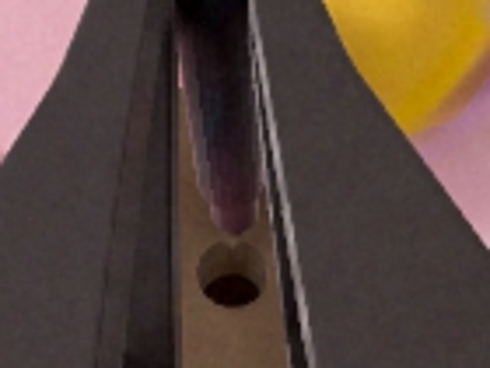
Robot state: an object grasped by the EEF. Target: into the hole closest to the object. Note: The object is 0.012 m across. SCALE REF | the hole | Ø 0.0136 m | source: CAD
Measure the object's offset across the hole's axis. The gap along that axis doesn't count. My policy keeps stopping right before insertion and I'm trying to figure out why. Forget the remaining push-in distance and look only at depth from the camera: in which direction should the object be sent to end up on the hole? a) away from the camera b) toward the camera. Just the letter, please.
b

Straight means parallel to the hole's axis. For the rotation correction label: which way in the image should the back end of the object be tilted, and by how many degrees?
Right, 4°

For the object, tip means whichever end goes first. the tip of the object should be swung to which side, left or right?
left

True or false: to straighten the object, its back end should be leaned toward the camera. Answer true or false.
true
